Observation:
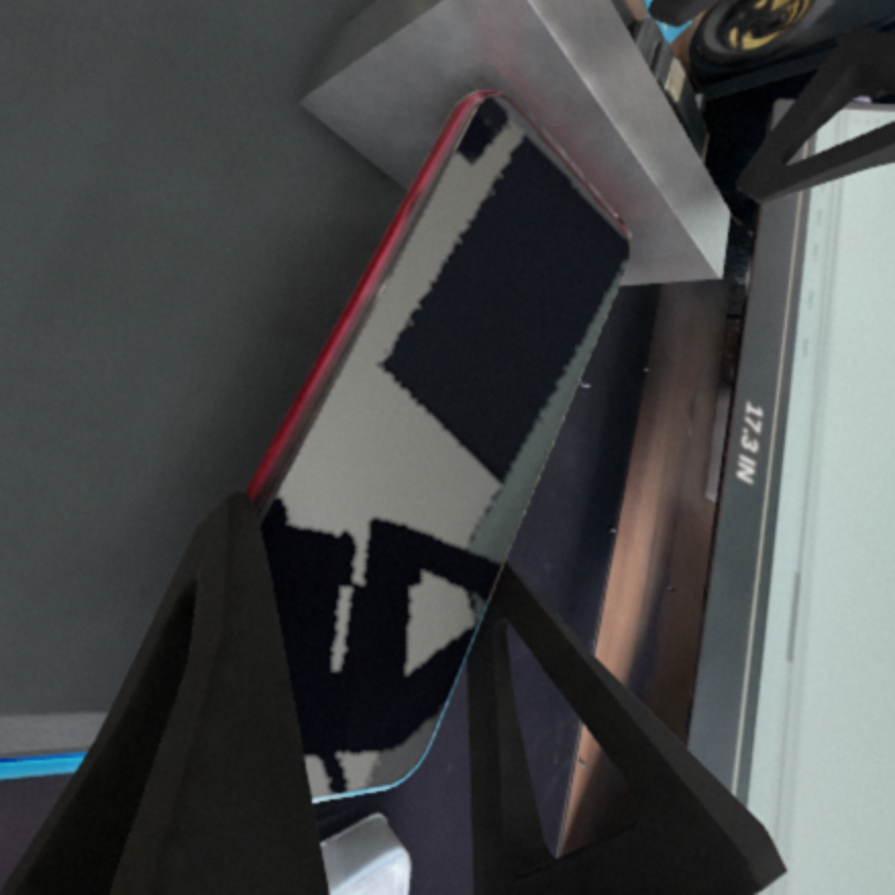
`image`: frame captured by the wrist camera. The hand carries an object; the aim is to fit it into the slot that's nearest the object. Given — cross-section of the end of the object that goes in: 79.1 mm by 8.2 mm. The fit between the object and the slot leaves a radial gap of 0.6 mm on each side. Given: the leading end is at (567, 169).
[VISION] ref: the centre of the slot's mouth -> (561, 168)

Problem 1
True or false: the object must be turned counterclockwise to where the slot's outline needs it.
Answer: False
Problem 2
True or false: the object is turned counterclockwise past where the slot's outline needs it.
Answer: True
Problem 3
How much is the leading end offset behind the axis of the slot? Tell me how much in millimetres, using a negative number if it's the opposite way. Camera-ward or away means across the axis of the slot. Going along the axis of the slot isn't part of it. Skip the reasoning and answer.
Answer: -2
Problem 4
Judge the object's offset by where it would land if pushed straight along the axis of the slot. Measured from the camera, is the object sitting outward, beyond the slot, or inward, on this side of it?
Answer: Inward
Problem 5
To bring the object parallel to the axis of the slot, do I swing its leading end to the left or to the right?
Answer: Left
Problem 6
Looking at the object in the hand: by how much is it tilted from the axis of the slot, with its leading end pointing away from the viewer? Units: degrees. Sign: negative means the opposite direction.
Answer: -7.7
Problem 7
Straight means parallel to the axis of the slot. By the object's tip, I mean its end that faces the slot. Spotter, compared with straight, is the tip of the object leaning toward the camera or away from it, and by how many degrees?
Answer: Toward the camera, 7.7°
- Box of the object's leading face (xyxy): [489, 88, 626, 230]
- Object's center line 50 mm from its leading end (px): (497, 326)
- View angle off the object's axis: 60.6 degrees
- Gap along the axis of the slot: 1 mm
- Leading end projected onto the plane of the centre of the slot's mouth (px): (569, 165)
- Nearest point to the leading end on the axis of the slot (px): (560, 171)
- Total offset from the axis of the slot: 3 mm
